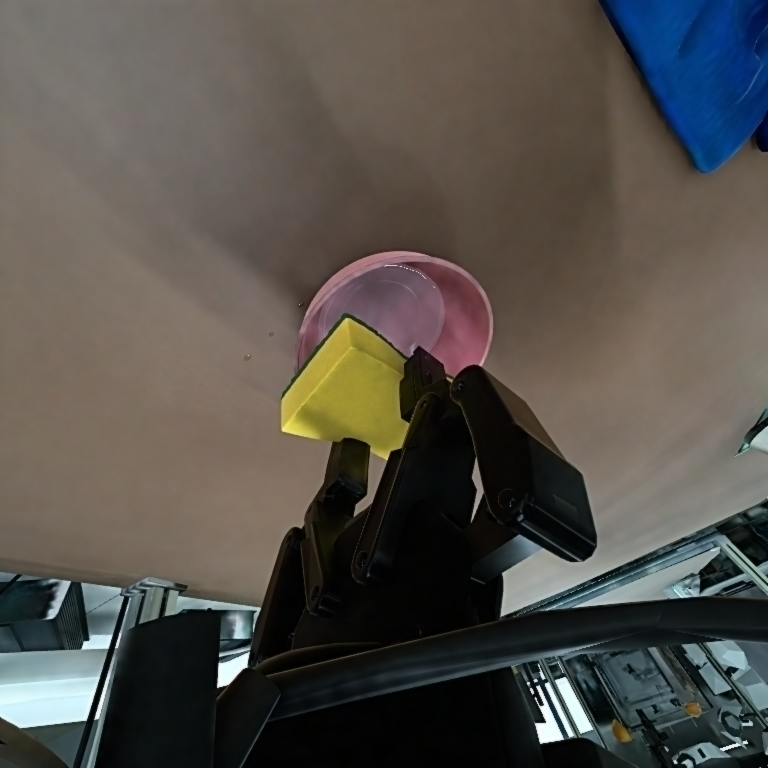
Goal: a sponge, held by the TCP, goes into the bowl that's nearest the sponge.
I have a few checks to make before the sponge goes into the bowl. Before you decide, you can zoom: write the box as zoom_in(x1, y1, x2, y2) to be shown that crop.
zoom_in(110, 150, 530, 570)
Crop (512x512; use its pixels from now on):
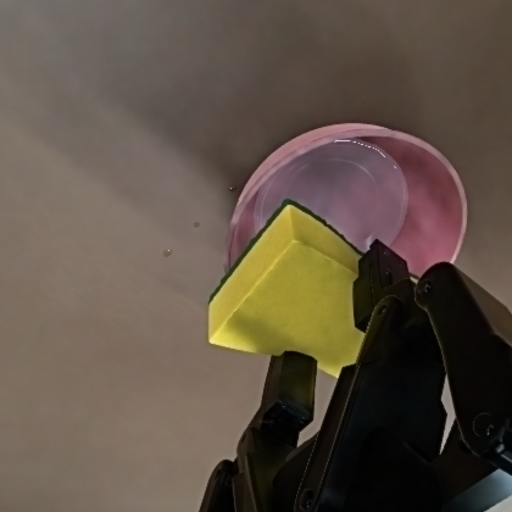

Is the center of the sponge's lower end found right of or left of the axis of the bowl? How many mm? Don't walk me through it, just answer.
Left, 20 mm

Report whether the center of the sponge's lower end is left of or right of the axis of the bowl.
Left

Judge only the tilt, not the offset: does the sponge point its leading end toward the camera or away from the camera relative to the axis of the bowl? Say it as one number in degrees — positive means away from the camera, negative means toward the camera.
-3

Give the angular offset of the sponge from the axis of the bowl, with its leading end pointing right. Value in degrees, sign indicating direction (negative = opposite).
3

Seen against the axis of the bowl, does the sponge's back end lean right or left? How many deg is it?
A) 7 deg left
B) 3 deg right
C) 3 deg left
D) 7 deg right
C

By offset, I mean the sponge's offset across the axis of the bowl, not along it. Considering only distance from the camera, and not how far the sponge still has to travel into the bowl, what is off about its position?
It is too far from the camera
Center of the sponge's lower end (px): [325, 286]
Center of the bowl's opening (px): [352, 255]
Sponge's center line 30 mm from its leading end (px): [337, 330]
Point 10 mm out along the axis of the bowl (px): [357, 266]
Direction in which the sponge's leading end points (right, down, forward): [-0.21, -0.69, 0.69]
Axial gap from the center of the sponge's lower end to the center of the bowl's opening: 11 mm
